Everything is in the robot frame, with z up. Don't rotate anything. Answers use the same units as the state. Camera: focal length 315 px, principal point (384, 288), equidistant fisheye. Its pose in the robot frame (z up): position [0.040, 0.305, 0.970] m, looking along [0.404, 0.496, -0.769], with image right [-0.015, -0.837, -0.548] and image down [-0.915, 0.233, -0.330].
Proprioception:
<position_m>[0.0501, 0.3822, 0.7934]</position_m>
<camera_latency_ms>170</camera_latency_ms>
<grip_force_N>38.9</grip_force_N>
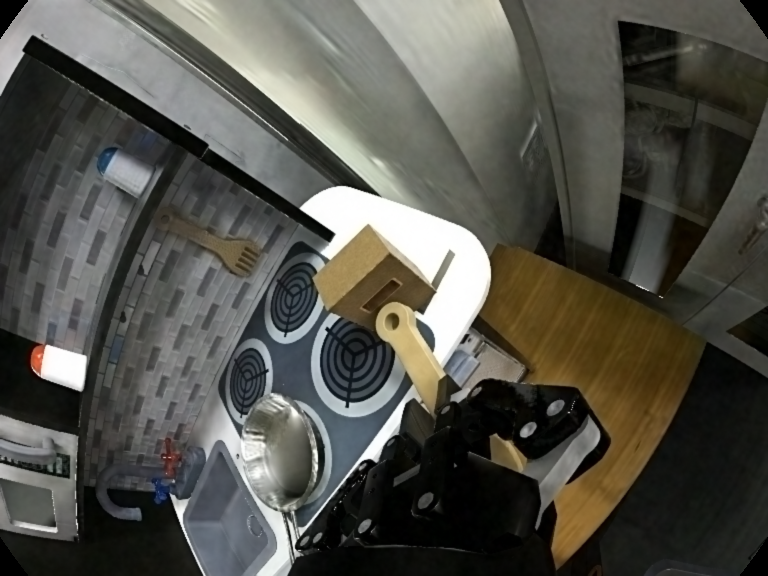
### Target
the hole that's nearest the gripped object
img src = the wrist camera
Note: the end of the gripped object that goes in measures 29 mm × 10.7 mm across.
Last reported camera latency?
170 ms
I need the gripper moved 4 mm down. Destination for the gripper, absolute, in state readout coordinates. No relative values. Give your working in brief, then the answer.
Now at [0.0501, 0.3822, 0.7934]
Move by [0.0000, 0.0000, -0.0040]
x: 0.0501 + 0.0000 = 0.0501
y: 0.3822 + 0.0000 = 0.3822
z: 0.7934 - 0.0040 = 0.7894
=> [0.0501, 0.3822, 0.7894]
